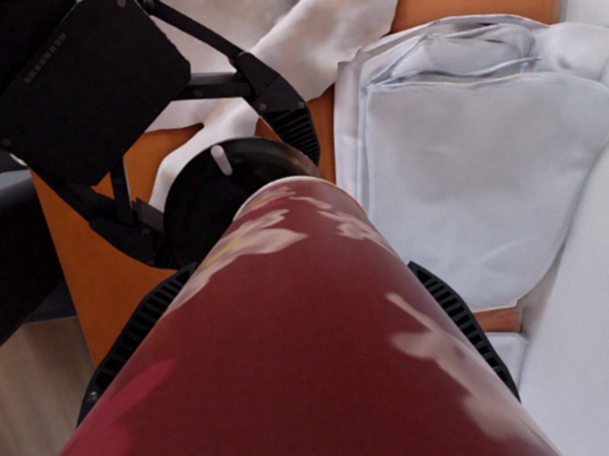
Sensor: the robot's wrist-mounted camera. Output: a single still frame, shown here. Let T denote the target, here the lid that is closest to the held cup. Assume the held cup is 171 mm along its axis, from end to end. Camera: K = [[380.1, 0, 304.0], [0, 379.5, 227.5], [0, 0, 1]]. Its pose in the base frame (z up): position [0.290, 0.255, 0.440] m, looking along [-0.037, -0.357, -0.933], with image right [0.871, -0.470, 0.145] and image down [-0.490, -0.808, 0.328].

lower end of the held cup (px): (301,241)
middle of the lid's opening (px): (254,230)
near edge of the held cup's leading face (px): (288,176)
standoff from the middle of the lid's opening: 1.76 cm
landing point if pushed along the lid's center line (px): (296,229)
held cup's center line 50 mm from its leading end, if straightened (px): (320,292)

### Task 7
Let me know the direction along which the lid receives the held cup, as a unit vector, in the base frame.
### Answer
[0.00, 0.00, -1.00]

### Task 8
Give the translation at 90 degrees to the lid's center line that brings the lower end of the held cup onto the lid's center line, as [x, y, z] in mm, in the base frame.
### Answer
[-18.8, 10.9, 0.0]

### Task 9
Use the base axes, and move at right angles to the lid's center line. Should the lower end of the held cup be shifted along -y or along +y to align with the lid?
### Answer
+y

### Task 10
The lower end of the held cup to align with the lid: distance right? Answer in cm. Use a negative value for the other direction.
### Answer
-2.13

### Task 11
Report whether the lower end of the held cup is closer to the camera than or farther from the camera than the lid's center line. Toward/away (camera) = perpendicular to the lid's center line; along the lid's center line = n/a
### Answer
farther

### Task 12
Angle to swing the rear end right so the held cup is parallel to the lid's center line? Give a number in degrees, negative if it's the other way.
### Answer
7
